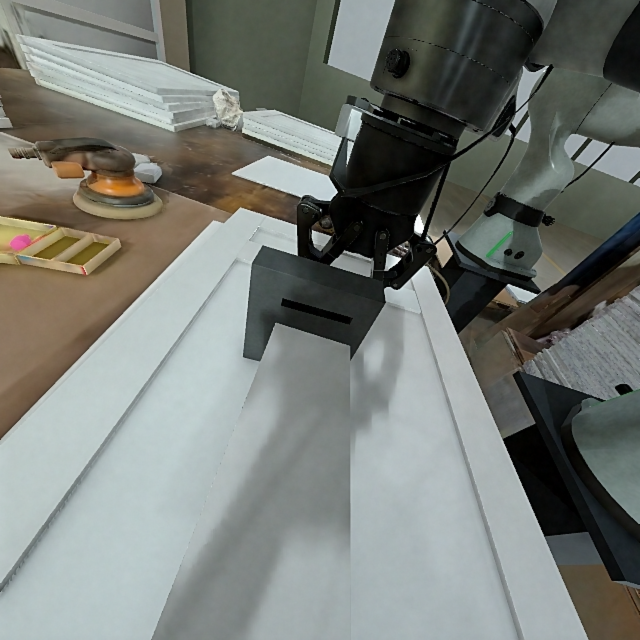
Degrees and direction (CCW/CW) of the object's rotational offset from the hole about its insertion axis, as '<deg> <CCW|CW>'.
2 CW
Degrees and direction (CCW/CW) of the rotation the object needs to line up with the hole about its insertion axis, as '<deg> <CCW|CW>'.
2 CCW
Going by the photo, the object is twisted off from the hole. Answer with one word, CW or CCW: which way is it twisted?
CW
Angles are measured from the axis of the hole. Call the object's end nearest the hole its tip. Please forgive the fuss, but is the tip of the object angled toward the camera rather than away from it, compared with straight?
No
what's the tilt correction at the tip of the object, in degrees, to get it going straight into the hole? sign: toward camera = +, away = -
+5°
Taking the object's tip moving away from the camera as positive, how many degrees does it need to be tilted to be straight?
-5°
